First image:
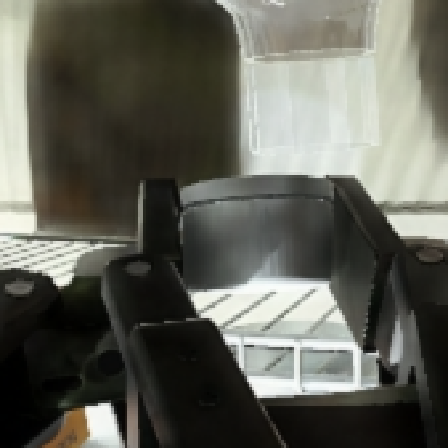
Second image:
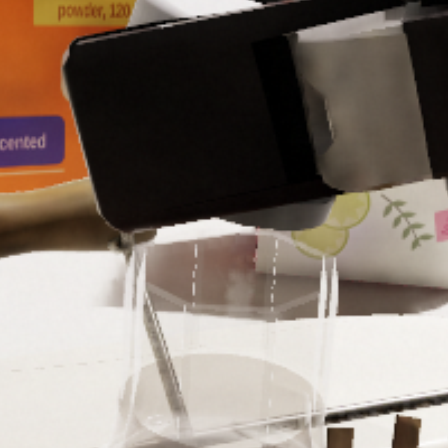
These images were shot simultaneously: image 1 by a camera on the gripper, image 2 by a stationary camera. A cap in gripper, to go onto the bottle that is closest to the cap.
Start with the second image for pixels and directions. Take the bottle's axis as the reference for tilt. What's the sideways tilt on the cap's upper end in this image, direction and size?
Right, 15°
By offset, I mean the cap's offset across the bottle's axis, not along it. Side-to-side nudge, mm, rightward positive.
4 mm
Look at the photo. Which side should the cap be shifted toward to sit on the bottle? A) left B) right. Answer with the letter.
B
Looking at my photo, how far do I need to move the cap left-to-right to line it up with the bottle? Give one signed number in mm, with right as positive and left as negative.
+4 mm
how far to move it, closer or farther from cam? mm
closer, 12 mm
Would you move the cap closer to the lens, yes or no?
Yes
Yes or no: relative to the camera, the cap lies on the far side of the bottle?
Yes
